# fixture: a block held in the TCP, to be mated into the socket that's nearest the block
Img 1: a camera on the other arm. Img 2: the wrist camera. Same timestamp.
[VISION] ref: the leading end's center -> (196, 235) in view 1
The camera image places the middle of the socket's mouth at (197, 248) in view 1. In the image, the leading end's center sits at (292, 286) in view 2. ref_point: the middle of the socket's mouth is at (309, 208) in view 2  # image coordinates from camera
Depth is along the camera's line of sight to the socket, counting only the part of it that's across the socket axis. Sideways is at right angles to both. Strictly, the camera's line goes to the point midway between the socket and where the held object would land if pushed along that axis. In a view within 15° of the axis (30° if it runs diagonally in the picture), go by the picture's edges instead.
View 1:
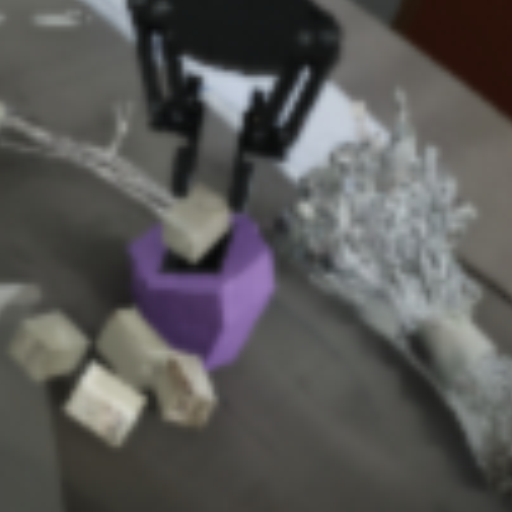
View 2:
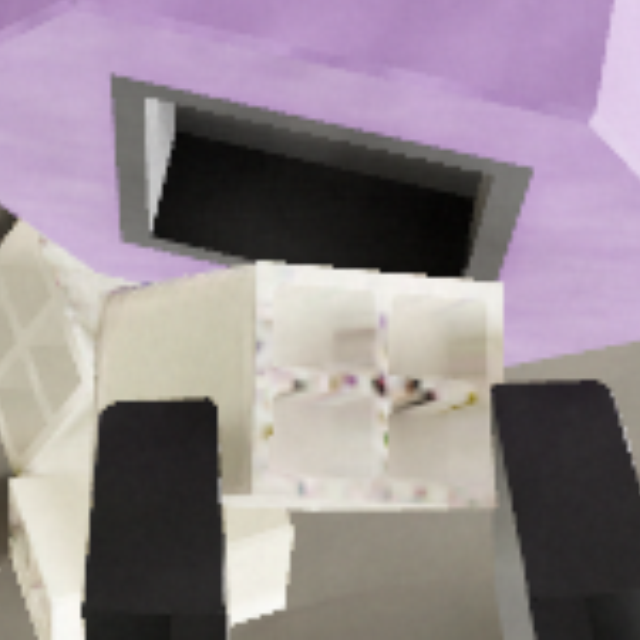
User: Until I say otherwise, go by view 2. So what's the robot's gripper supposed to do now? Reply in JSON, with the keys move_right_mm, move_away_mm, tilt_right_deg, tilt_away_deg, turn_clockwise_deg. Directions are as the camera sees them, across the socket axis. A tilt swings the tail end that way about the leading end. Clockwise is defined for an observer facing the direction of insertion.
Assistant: {"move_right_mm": 0.0, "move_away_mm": 0.5, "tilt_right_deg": -11, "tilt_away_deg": -11, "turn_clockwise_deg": -27}

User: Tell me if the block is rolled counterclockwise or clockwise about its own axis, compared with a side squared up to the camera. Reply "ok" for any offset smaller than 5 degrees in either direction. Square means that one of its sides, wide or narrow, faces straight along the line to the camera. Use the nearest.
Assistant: Clockwise

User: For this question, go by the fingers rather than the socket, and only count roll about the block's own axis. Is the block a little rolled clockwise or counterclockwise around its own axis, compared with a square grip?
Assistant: Clockwise
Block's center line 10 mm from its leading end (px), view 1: (196, 216)
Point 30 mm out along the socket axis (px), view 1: (186, 181)
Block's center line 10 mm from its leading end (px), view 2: (289, 444)
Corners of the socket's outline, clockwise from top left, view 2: (144, 97), (494, 175), (455, 307), (149, 236)
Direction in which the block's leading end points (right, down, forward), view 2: [0.04, -0.95, 0.32]
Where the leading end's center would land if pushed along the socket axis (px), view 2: (309, 206)
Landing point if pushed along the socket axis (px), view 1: (198, 247)
